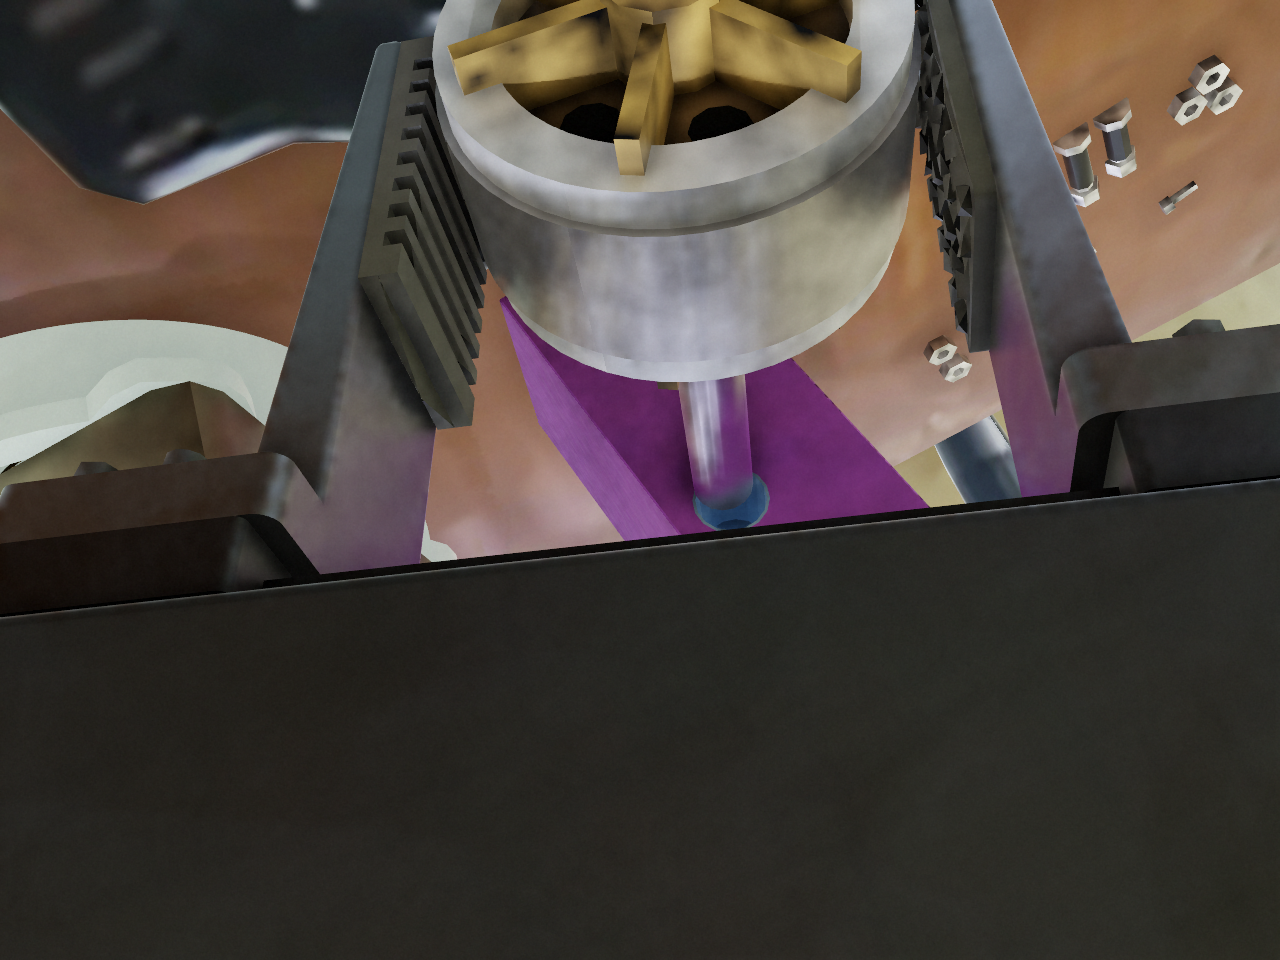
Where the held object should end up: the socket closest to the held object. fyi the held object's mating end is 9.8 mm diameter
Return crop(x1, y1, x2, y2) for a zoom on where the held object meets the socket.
crop(640, 360, 860, 580)
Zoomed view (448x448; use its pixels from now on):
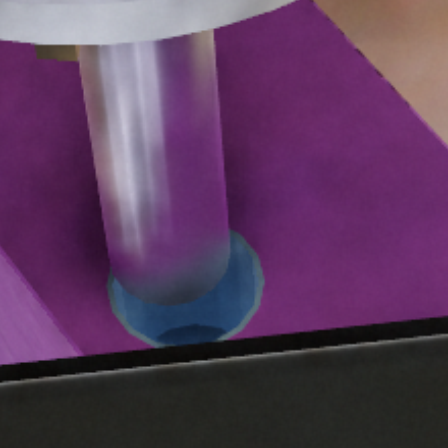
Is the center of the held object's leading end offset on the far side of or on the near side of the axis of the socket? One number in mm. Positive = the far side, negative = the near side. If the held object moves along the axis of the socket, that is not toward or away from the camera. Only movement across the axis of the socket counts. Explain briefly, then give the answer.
Leading end at [169, 253], socket at [185, 283]
Gap along the axis ≈ 0.4 mm
Pushed straight in, it lands at [169, 256]
Its miss has a component of 28.3 px to the far side
Scale that way ≈ 10.34 px/mm
Offset = 28.3 / 10.34 = 2.7 mm
Final answer: 2.7
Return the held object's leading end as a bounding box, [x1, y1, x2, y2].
[110, 203, 229, 305]
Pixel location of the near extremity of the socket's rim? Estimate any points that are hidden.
[192, 346]
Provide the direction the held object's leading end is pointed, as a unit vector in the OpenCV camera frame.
[0.12, 0.53, 0.84]
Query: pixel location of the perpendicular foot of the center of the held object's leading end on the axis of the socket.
[185, 280]
